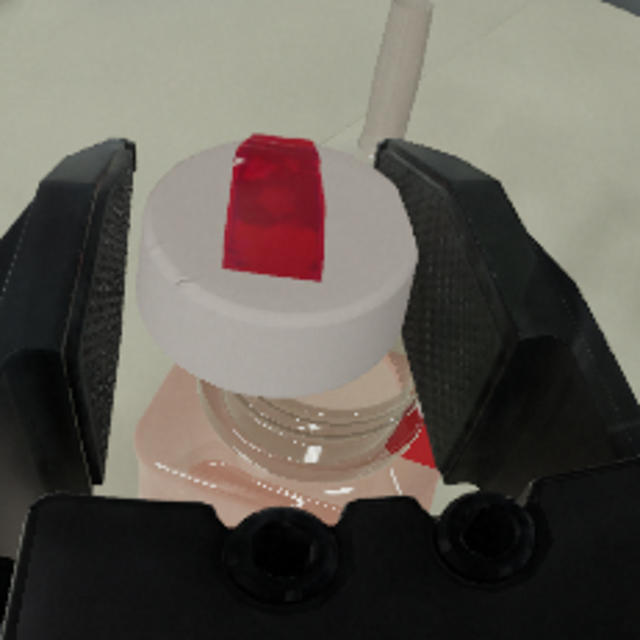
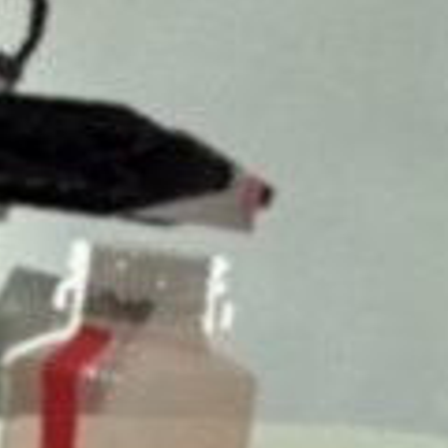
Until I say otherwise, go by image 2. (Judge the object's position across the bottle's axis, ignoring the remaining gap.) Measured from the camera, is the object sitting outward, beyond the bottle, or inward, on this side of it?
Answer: Outward

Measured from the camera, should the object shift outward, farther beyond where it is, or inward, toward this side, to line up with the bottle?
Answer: Inward

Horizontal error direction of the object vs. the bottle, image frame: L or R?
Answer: R

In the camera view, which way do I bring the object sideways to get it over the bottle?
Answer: To the left

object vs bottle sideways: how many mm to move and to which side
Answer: 3.7 mm, left
